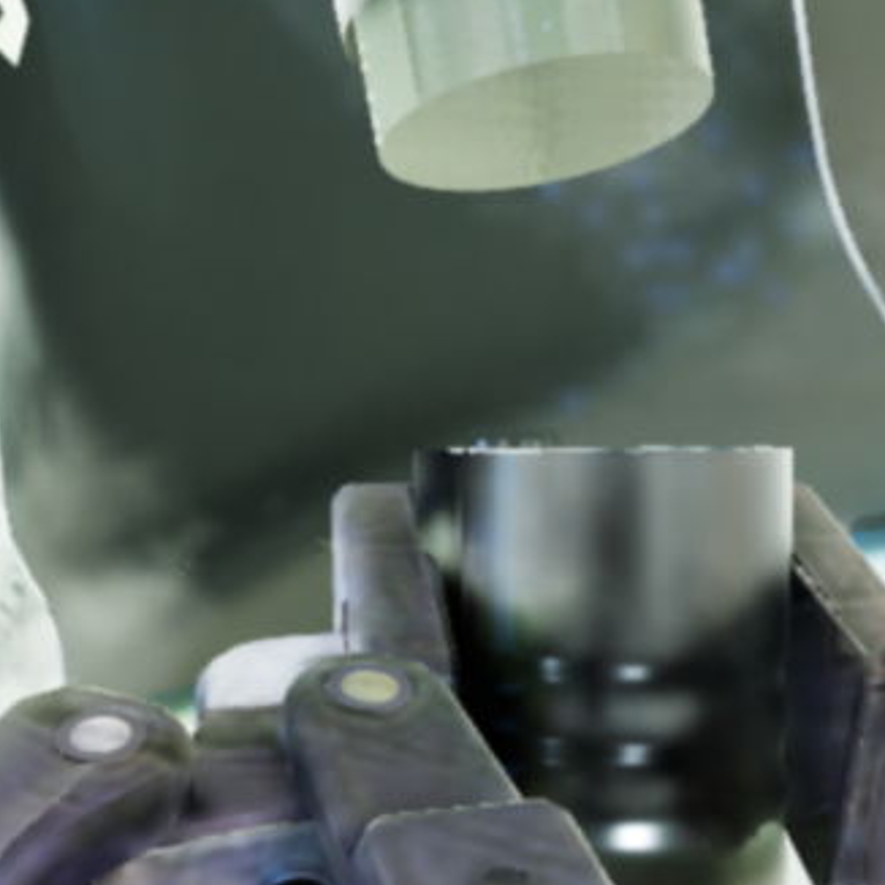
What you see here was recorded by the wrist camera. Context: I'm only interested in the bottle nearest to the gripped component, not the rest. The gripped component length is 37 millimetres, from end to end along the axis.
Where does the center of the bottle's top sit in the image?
(544, 127)
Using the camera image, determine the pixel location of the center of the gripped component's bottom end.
(598, 449)
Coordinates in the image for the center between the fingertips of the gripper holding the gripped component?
(563, 576)
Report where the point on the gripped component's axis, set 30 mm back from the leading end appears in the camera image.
(597, 802)
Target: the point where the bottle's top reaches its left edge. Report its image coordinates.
(379, 162)
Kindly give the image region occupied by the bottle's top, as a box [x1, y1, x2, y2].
[379, 52, 713, 191]
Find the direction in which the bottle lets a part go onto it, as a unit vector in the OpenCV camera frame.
[-0.12, -0.97, 0.19]
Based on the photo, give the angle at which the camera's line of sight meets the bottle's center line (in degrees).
69 degrees
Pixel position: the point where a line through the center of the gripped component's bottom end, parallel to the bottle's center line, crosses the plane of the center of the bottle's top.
(548, 160)
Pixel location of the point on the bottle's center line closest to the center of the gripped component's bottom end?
(596, 430)
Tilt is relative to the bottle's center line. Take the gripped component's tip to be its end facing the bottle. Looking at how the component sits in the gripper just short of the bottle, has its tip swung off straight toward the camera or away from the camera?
Its tip has swung 11° toward the camera.
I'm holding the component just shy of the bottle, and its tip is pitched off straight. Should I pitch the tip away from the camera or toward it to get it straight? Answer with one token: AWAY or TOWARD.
AWAY
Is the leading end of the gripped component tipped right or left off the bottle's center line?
Right
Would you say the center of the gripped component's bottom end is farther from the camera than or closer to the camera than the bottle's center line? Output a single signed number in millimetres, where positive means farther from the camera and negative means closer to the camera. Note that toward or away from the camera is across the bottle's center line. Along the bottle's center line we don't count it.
+8.0
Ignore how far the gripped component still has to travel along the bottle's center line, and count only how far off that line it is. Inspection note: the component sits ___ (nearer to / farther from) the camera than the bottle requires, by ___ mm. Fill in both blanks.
Farther from, 8.0 mm
